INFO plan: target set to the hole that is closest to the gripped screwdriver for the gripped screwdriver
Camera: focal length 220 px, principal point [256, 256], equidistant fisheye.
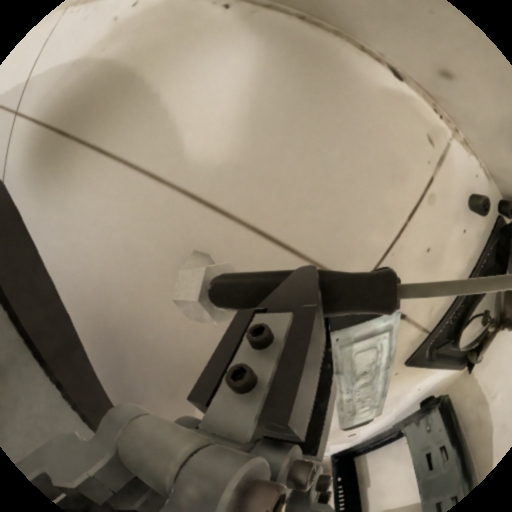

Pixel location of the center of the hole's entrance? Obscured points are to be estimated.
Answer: [224, 292]
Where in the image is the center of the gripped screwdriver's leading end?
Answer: [218, 291]
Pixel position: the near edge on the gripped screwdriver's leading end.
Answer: [206, 291]
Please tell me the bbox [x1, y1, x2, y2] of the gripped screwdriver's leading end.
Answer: [206, 275, 228, 307]
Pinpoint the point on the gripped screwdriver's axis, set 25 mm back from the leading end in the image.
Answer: [259, 293]
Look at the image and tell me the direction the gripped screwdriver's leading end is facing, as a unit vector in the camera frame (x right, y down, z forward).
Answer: [-0.82, 0.07, 0.57]
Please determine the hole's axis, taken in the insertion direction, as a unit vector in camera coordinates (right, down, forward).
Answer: [-0.76, 0.13, 0.64]
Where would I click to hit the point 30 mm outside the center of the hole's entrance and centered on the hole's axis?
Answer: [267, 291]
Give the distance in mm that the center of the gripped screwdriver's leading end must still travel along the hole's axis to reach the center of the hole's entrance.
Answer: 5.8 mm
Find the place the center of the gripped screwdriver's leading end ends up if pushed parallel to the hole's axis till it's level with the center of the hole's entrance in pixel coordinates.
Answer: [211, 291]
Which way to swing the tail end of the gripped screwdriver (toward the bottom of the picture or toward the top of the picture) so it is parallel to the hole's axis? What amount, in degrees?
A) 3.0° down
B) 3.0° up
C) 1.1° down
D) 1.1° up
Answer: B
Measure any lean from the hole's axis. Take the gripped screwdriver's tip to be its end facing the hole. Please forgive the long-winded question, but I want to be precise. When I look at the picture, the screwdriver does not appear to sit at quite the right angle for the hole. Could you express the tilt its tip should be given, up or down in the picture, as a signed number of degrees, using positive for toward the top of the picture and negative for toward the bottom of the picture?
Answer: -3.0°
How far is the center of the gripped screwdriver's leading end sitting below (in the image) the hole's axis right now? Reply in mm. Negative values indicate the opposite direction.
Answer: -0.6
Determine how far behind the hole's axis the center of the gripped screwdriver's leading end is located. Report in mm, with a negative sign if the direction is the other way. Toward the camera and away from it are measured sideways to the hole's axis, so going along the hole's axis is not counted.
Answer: -9.0
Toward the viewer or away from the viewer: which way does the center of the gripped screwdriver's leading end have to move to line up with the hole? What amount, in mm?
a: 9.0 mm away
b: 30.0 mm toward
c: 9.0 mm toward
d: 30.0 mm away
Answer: a
